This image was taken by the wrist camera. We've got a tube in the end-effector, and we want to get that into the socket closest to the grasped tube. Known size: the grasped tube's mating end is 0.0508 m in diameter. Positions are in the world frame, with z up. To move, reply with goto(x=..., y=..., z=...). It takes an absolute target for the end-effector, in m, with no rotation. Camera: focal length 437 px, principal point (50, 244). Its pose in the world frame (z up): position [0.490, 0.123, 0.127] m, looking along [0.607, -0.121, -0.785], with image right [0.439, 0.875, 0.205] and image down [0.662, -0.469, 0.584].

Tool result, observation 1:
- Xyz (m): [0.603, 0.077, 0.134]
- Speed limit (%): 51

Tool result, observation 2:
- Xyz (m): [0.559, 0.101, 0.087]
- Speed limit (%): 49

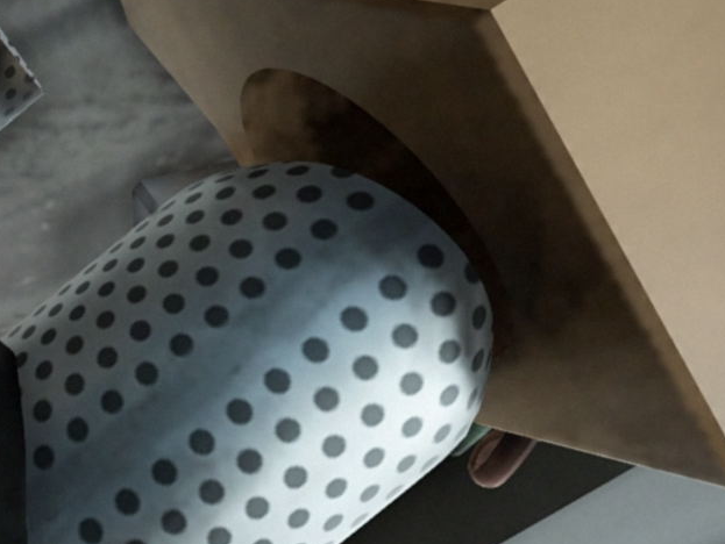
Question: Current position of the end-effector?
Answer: [0.559, 0.101, 0.087]
